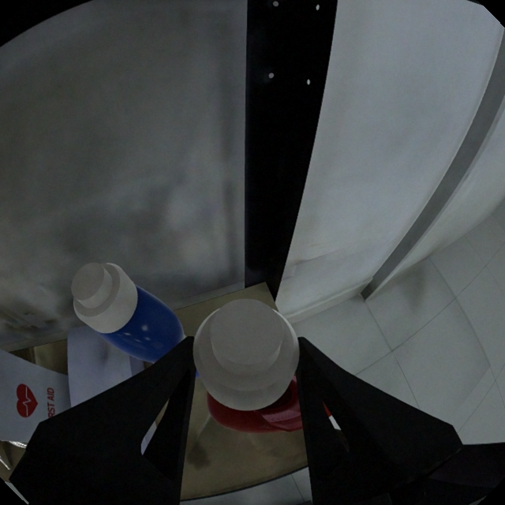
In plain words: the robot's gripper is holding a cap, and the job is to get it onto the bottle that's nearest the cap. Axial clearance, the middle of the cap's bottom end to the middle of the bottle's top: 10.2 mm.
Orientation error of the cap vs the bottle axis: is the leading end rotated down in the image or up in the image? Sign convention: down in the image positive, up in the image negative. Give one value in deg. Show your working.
Leading end at (246, 362)
30 mm back along its center line: (245, 333)
If it were straight, that would be at (246, 350)
The difference has a component of 17.4 px up in the image
At about 2.65 px/mm, that's 17.4 / 2.65 = 6.6 mm
Its back end leans asin(6.6 / 30) = 13° that way, so its leading end points down in the image
Answer: 13
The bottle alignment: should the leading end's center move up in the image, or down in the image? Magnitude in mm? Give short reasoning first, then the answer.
Leading end at (246, 362), bottle at (291, 393)
Gap along the axis ≈ 10.2 mm
Pushed straight on, it lands at (246, 365)
Its miss has a component of 29.3 px up in the image
Scale that way ≈ 1.88 px/mm
Offset = 29.3 / 1.88 = 15.6 mm
Answer: 15.6 mm down
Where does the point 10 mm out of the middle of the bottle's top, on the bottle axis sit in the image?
(295, 393)
